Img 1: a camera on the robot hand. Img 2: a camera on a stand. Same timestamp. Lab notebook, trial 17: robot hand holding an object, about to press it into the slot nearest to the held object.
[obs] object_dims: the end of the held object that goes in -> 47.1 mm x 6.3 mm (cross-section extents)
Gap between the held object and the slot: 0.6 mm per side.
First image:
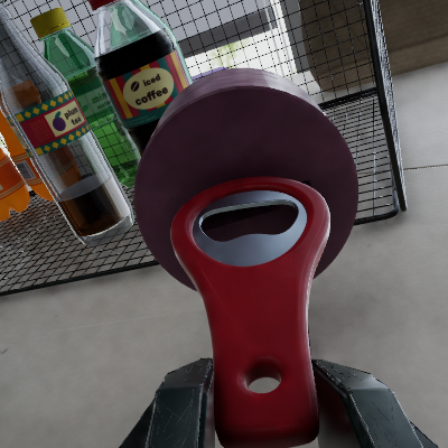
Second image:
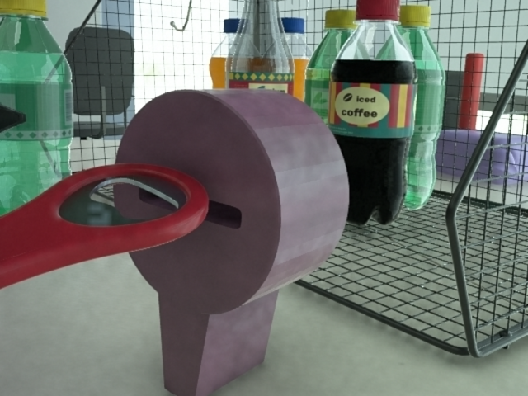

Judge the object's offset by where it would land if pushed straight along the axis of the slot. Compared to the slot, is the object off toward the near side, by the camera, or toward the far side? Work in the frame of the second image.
Toward the near side, 5.4 mm.

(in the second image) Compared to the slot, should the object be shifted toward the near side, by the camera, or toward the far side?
Toward the far side, 5.4 mm.

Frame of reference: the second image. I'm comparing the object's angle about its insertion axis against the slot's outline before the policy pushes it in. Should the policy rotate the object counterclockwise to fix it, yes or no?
Yes.

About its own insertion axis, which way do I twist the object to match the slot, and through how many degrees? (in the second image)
Counterclockwise, through 8.3 degrees.

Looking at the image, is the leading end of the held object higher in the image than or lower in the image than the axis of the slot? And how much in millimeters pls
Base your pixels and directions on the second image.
8.5 mm higher

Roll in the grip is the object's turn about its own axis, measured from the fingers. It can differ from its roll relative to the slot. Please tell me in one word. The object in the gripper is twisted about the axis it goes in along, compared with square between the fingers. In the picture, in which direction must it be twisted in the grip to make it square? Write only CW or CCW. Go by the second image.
CW

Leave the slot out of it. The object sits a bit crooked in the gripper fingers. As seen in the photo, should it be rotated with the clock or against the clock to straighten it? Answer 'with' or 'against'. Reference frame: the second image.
with

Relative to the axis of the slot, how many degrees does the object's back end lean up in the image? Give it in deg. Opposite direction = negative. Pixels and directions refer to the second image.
-9.0
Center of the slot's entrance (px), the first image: [246, 208]
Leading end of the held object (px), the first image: [245, 182]
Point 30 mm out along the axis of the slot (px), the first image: [250, 245]
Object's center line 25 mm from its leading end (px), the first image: [249, 225]
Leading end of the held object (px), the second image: [186, 178]
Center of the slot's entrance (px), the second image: [186, 204]
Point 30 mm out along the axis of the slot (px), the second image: [118, 219]
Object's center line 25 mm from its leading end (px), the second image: [127, 202]
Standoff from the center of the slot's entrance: 3.2 mm
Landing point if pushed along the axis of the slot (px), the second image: [193, 177]
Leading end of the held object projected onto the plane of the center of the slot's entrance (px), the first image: [245, 179]

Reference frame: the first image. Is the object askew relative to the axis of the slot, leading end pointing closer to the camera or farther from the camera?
Closer

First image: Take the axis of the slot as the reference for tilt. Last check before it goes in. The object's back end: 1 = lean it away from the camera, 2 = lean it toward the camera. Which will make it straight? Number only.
2
